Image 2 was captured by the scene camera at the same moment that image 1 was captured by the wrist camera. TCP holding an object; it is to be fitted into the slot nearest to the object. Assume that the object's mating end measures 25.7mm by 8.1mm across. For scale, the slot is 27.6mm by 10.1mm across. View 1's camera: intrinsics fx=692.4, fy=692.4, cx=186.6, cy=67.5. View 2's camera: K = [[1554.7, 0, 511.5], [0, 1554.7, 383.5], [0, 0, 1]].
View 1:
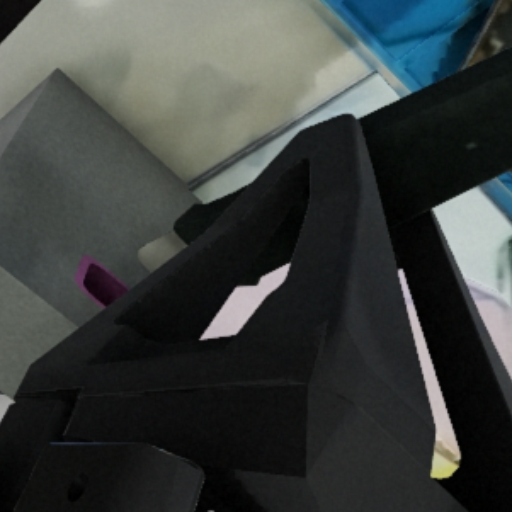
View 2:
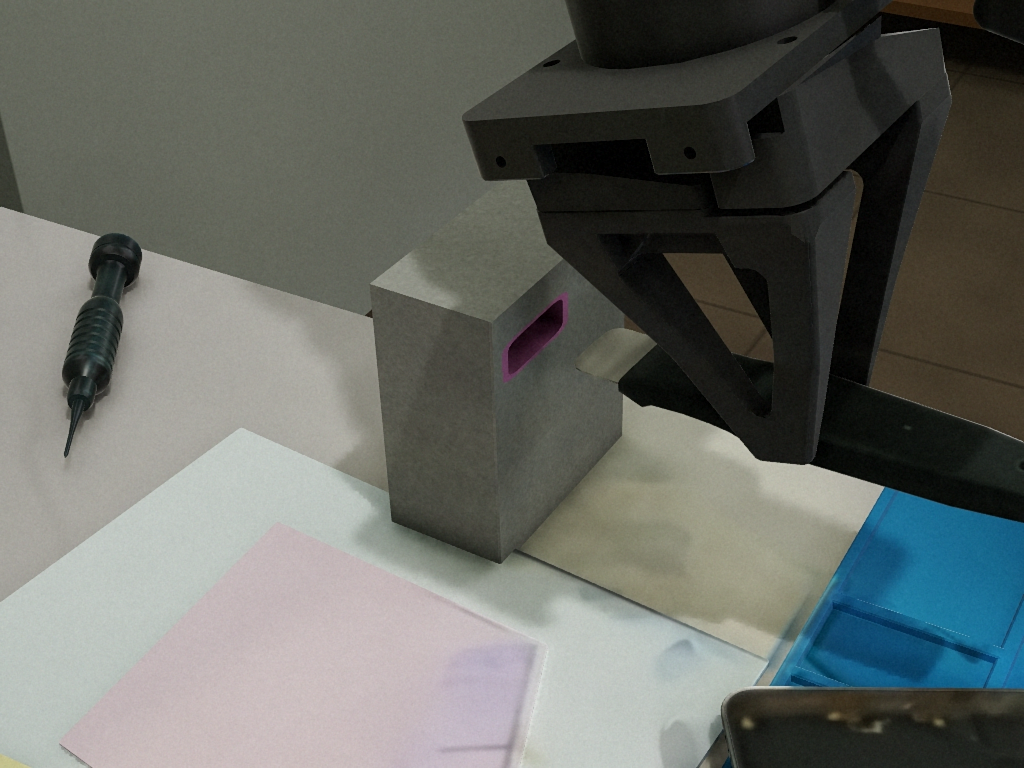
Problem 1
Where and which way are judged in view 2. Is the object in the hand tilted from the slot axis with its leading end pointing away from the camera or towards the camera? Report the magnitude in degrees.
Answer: 5.8° away
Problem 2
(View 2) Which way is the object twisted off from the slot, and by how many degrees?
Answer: Counterclockwise, 2.0°
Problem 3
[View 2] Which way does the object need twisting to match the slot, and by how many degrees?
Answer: Clockwise, 2.0°
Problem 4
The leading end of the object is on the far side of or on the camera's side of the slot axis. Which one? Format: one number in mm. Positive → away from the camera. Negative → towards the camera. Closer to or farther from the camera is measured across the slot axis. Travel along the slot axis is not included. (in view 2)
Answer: 0.6
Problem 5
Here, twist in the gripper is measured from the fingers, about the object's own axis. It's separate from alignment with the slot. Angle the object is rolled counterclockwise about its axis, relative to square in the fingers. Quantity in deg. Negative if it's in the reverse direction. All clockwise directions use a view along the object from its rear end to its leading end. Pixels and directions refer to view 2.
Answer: 0.5
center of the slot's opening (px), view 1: (123, 303)
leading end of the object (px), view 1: (157, 277)
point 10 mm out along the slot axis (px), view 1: (148, 287)
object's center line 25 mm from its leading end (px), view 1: (232, 242)
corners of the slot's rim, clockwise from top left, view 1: (91, 259), (162, 318), (156, 347), (81, 286)
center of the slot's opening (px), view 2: (536, 336)
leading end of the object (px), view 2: (590, 345)
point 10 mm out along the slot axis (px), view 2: (569, 347)
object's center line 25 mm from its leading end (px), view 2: (674, 372)
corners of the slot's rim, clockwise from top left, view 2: (507, 346), (562, 295), (562, 327), (508, 378)
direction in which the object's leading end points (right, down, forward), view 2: [-0.80, -0.28, 0.53]
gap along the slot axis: 15.3 mm
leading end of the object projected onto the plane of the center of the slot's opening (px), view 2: (539, 329)
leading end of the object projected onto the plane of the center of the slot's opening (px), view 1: (118, 303)
